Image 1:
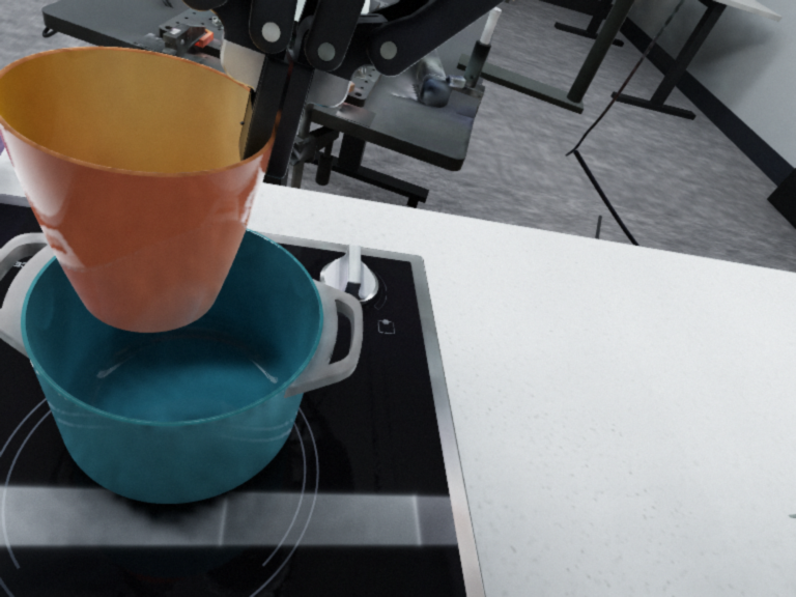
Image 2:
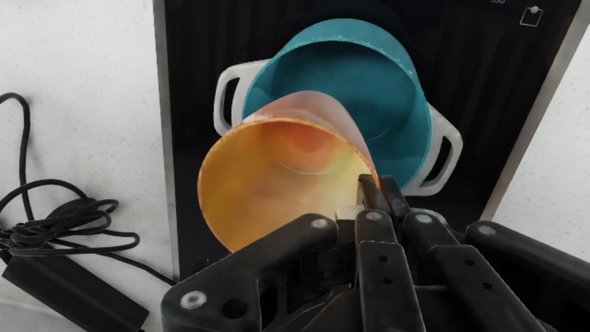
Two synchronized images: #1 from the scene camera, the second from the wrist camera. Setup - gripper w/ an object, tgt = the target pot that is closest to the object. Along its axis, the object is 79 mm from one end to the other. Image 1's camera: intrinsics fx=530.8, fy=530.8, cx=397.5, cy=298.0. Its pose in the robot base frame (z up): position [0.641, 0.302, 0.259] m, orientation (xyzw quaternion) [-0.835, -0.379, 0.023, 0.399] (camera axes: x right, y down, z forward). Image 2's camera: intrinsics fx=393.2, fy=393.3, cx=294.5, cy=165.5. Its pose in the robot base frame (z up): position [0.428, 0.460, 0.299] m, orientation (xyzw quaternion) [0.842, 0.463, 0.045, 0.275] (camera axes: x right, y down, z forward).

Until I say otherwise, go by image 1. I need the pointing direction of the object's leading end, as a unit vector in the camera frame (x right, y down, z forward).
[-0.28, 0.71, 0.65]

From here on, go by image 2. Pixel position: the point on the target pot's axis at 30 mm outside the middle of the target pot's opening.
(326,159)

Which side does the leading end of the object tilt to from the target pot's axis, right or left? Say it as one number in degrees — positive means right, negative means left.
-1

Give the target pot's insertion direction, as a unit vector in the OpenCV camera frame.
[0.18, -0.50, 0.84]

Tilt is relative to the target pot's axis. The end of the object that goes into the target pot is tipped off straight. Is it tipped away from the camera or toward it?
away

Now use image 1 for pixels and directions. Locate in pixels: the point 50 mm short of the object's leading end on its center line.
(148,182)

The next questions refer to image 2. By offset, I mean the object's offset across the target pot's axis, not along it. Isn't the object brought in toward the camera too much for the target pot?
Yes

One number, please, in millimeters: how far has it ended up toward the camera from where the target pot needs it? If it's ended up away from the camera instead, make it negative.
+1 mm

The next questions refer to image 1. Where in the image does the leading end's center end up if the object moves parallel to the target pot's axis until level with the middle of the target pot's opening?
(152,295)

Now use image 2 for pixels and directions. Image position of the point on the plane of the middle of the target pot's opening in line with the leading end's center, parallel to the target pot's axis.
(311,127)

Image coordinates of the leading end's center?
(310,130)

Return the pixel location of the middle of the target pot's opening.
(332,134)

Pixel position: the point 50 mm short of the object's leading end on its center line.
(297,172)

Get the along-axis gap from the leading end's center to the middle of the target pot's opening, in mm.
4 mm

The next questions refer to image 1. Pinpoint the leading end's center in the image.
(152,287)

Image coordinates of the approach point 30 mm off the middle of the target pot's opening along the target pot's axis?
(185,248)

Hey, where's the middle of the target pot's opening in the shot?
(186,302)
